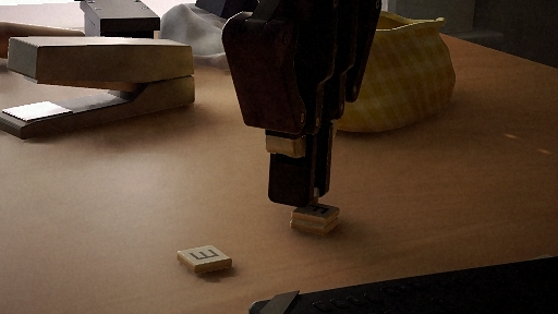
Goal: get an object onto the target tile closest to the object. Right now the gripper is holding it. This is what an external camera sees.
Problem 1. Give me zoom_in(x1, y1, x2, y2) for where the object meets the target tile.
zoom_in(220, 140, 370, 290)
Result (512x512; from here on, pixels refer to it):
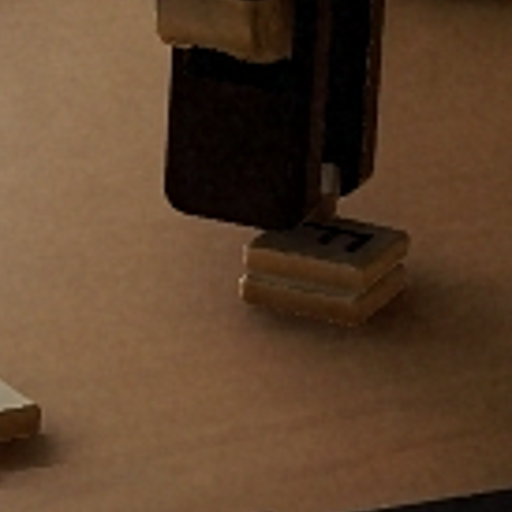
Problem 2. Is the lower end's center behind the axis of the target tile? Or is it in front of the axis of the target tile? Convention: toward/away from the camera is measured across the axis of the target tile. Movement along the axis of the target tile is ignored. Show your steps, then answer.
Lower end at (274, 199), target tile at (327, 236)
Gap along the axis ≈ 1.0 mm
Pushed straight on, it lands at (274, 205)
Its miss has a component of 27.9 px away from the viewer
Scale that way ≈ 2.39 px/mm
Offset = 27.9 / 2.39 = 11.7 mm
=> behind
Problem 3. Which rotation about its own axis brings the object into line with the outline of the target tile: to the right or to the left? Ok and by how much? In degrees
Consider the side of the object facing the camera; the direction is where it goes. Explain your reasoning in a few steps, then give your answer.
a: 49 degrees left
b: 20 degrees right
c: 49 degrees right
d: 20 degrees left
Across its lower end, its midline runs from (210, 196) to (339, 201)
Matched to the target tile, that would run from (215, 189) to (334, 208)
So it's rolled about 20° to the right
=> d
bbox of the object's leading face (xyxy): [204, 176, 342, 222]
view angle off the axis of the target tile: 70 degrees
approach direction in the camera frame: [-0.05, 0.95, 0.31]
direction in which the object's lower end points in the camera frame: [-0.02, 0.96, 0.28]
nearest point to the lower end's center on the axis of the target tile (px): (328, 230)
